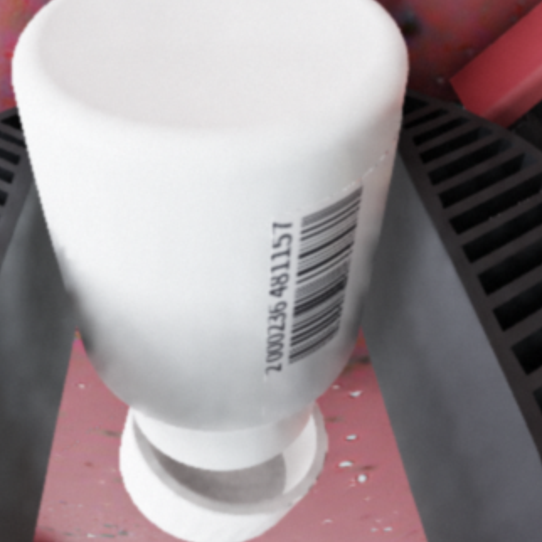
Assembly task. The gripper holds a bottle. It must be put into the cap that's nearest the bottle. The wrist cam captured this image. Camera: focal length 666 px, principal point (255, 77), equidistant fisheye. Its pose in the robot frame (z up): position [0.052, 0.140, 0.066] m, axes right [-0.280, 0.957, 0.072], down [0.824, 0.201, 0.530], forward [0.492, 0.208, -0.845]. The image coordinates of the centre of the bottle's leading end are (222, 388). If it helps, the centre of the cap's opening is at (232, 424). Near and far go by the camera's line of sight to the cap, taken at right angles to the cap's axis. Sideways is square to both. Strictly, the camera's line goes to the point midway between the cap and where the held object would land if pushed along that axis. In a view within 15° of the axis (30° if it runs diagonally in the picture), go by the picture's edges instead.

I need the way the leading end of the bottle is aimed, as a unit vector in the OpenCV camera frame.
[-0.01, 0.84, 0.54]
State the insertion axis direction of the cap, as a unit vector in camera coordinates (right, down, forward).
[-0.28, 0.82, 0.49]
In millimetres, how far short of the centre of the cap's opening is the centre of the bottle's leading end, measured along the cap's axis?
6.9 mm
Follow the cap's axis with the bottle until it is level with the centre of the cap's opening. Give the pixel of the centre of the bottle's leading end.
(210, 411)
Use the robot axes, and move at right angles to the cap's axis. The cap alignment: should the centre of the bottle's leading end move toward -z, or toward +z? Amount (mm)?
2.1 mm +z
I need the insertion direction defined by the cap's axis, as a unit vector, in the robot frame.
[1.00, 0.00, 0.00]
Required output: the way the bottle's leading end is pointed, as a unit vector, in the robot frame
[0.96, 0.27, -0.01]
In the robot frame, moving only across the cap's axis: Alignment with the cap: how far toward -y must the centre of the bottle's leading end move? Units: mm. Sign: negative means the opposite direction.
-3.1
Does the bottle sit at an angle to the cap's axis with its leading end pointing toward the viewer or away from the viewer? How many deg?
8° away
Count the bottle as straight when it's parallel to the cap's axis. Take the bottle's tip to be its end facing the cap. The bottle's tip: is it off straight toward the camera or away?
Away, by 8°.
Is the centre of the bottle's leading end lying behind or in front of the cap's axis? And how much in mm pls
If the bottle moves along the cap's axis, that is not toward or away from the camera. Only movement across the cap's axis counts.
0.6 mm behind
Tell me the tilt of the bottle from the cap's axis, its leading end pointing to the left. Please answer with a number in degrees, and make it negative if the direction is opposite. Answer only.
-14
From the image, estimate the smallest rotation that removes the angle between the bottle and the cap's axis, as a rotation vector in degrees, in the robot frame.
[0, -1, -16]
